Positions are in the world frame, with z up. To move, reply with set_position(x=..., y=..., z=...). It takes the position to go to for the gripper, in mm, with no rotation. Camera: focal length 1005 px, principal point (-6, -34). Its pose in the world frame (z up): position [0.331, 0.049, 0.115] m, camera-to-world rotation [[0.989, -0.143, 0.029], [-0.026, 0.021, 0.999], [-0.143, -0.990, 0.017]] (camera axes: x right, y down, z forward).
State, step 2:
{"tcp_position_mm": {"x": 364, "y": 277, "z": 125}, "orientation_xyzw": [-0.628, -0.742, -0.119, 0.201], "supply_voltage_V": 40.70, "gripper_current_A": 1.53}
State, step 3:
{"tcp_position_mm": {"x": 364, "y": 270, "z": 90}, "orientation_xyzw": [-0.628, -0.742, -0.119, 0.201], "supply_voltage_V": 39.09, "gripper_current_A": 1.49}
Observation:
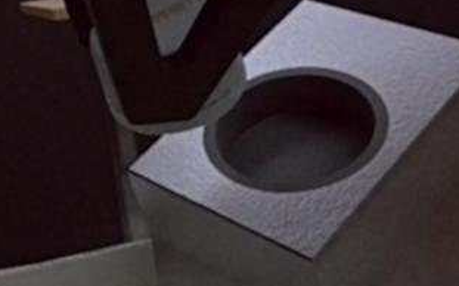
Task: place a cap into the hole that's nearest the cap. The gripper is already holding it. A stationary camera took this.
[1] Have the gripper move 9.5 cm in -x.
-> set_position(x=269, y=270, z=90)
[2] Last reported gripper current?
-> 1.49 A
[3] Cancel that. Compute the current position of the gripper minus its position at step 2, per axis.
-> {"x": 0, "y": -7, "z": -35}
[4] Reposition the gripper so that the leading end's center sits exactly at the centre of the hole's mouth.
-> set_position(x=391, y=279, z=76)
